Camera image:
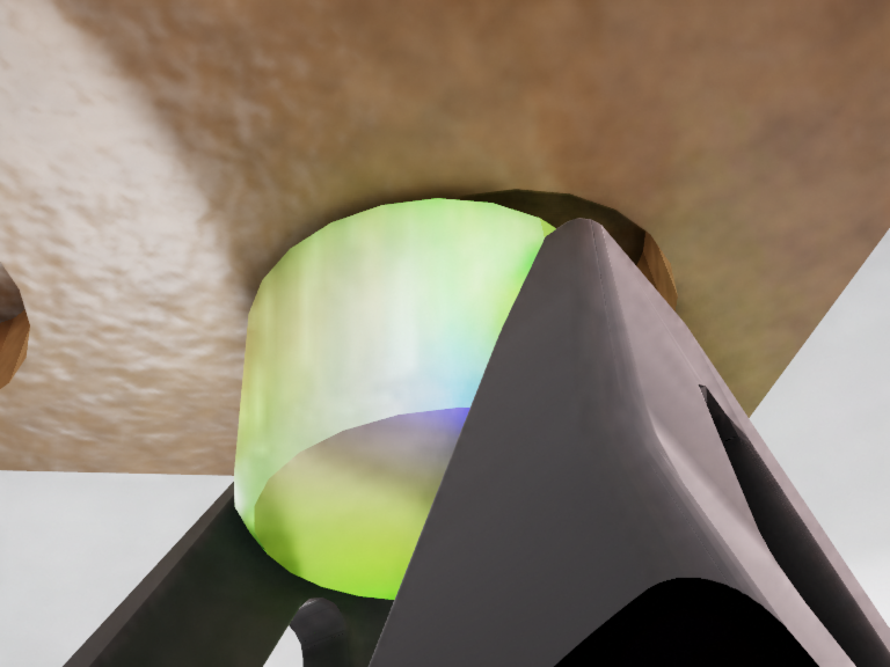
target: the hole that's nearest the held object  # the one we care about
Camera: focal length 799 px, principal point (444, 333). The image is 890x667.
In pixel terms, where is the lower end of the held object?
(431, 340)

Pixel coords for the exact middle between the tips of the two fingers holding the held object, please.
(461, 381)

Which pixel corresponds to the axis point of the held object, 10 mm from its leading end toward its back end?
(440, 438)

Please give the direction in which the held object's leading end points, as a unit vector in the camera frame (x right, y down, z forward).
[-0.08, -0.75, 0.66]

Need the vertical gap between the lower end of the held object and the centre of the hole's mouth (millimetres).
0.7

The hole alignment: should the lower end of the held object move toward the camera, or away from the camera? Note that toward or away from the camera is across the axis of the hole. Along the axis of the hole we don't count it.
Away

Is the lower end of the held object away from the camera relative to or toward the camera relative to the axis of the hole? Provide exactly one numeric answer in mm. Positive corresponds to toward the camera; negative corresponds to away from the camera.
1.2

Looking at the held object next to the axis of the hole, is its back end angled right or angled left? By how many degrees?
0°

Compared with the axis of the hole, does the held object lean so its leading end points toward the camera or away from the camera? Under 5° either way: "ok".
ok

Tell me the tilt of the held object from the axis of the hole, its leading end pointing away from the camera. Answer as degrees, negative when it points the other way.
-1
